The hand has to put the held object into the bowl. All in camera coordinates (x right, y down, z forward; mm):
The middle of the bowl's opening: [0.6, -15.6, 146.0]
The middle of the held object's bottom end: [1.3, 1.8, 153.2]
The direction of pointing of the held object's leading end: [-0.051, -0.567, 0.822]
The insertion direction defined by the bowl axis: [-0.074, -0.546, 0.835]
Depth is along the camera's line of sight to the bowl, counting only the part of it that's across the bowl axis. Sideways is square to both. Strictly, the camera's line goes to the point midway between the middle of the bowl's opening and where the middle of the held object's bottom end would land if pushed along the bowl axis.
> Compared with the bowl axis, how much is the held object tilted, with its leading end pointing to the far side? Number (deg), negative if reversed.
-1
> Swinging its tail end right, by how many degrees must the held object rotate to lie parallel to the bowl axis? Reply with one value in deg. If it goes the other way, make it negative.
+2
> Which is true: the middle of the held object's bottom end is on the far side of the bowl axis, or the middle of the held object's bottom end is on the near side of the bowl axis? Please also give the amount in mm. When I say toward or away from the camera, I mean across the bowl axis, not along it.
18.5 mm to the far side
